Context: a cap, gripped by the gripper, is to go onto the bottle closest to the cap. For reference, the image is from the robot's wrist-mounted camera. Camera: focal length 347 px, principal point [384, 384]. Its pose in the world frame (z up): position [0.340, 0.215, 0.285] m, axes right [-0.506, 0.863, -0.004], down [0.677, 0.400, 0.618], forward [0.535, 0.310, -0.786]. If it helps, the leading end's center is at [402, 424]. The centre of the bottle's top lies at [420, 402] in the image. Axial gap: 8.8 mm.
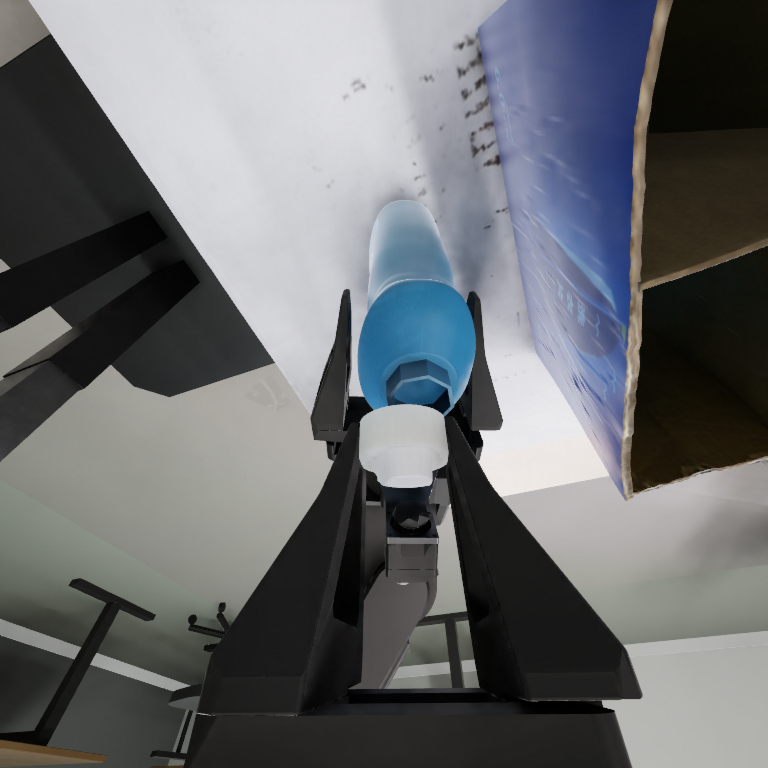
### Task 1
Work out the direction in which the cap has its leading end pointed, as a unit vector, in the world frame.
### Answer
[-0.29, -0.20, -0.94]
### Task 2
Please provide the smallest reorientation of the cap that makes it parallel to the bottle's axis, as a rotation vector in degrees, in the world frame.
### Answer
[12, -17, 0]
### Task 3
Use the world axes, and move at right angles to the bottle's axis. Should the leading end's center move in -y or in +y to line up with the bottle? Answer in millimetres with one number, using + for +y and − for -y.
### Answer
4.7
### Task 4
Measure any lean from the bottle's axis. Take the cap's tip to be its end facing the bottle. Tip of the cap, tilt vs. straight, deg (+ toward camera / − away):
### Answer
20°
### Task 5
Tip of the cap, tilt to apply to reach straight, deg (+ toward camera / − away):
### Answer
-20°
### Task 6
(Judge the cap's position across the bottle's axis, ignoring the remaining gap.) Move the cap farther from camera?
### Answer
No
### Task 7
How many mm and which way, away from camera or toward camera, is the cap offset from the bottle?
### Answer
2.2 mm away from the camera.
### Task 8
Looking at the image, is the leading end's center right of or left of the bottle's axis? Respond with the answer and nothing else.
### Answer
Left
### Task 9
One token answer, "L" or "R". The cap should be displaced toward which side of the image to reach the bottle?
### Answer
R
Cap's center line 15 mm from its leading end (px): [404, 464]
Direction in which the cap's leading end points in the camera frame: [-0.02, -0.85, 0.52]
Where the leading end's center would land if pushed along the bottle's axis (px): [401, 408]
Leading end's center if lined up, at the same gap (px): [422, 418]
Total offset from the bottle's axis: 7.8 mm
